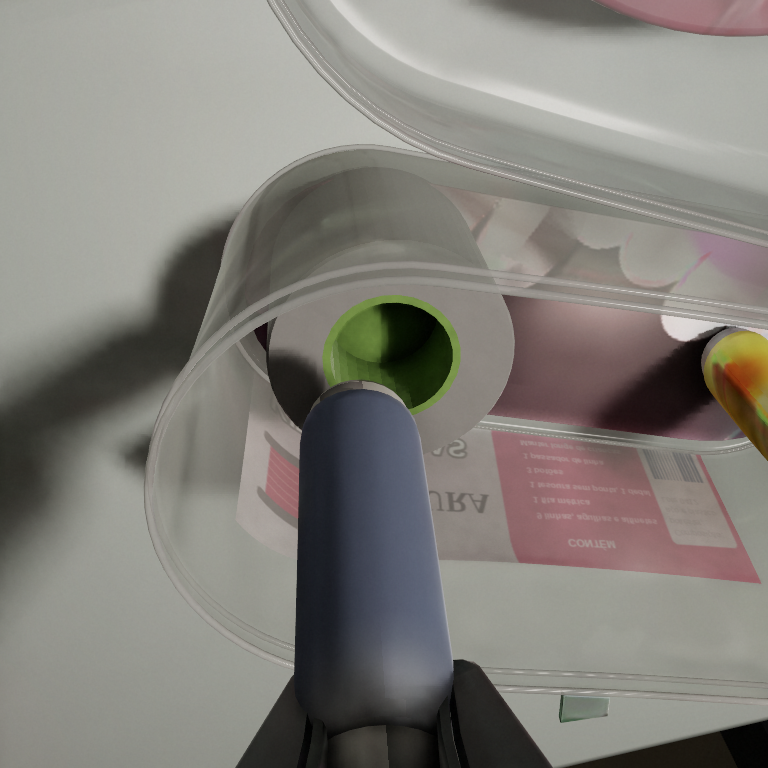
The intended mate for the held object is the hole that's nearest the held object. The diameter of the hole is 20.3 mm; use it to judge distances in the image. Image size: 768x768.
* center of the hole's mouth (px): [392, 359]
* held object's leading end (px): [358, 419]
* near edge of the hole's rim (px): [383, 303]
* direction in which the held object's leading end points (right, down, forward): [-0.08, -0.56, 0.82]
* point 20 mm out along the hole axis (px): [405, 426]
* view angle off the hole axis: 29°
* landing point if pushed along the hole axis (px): [351, 360]
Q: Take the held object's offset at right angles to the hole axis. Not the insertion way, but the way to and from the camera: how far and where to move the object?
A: 1.0 mm farther from the camera
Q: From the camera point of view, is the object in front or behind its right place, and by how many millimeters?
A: In front, 1.0 mm
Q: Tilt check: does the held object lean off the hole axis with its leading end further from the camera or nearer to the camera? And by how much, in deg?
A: nearer, 4°
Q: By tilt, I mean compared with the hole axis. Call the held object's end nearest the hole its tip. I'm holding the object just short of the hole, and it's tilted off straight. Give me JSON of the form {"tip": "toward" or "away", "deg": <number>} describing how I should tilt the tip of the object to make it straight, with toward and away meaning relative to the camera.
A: {"tip": "away", "deg": 4}
